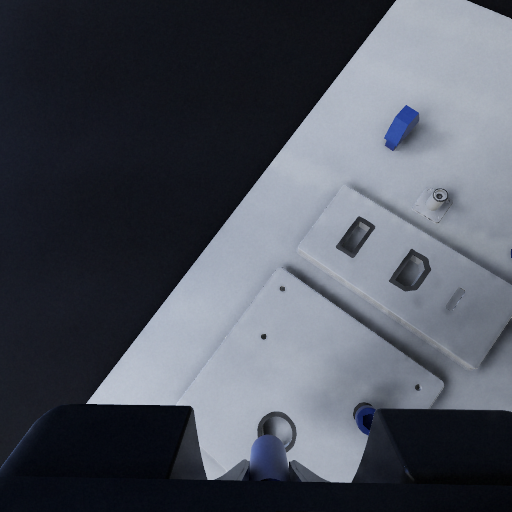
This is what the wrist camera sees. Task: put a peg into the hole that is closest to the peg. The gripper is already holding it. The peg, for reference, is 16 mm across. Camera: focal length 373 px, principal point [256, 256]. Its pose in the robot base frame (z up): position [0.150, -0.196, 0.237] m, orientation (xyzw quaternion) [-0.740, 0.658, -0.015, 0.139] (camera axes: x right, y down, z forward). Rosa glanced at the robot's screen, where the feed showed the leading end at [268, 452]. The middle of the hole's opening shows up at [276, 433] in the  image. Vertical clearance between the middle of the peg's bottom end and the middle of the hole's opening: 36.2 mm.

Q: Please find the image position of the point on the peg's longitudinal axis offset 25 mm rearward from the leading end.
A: [269, 475]

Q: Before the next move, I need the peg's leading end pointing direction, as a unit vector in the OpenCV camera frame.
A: [0.02, 0.17, 0.99]

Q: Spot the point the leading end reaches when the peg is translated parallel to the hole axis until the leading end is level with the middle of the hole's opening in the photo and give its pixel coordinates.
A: [276, 434]

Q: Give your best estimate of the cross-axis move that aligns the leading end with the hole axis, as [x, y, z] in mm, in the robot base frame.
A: [0.6, 0.0, 0.0]

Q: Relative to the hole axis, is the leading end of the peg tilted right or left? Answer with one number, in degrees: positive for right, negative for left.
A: -8

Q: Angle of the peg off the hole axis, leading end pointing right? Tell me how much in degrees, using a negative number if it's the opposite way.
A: -8

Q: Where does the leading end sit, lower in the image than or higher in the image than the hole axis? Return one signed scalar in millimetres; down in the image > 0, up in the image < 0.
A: 0.6

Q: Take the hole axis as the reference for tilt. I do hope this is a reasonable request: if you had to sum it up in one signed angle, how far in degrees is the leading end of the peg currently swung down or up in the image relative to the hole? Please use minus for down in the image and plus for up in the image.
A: +4°

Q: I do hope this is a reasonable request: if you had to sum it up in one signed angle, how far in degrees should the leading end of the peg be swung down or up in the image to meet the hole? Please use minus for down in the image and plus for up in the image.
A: -4°
